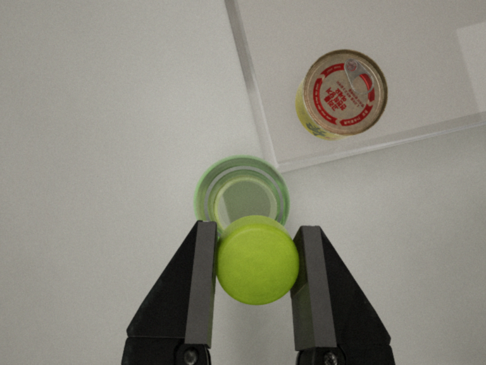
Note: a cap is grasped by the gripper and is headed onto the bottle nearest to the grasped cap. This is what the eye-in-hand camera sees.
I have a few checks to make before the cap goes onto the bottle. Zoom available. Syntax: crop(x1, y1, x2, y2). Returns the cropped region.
crop(170, 150, 370, 350)
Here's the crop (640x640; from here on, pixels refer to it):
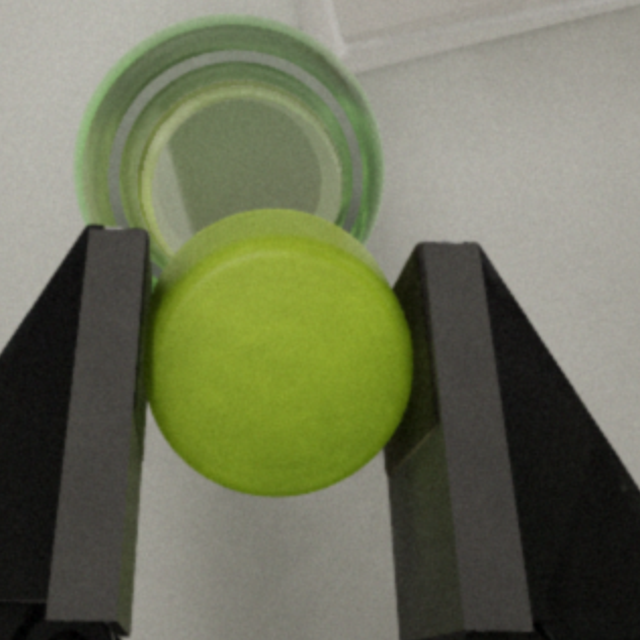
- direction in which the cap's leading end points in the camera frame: [-0.03, -0.12, 0.99]
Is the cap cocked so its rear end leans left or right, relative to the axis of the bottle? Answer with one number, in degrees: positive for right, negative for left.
0
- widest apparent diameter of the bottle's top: 190 px
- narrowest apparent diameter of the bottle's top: 187 px
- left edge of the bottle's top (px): (150, 192)
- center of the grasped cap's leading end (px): (271, 331)
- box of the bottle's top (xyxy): [151, 97, 339, 287]
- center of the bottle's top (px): (245, 192)
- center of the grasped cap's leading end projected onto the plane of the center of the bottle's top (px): (262, 304)
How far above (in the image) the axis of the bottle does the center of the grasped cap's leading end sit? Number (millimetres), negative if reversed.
-15.3
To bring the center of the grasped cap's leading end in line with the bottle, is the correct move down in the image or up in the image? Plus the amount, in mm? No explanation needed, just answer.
up, 15.3 mm
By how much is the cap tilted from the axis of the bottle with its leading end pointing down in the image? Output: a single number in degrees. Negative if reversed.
-8
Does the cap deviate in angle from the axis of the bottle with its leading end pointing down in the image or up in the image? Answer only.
up
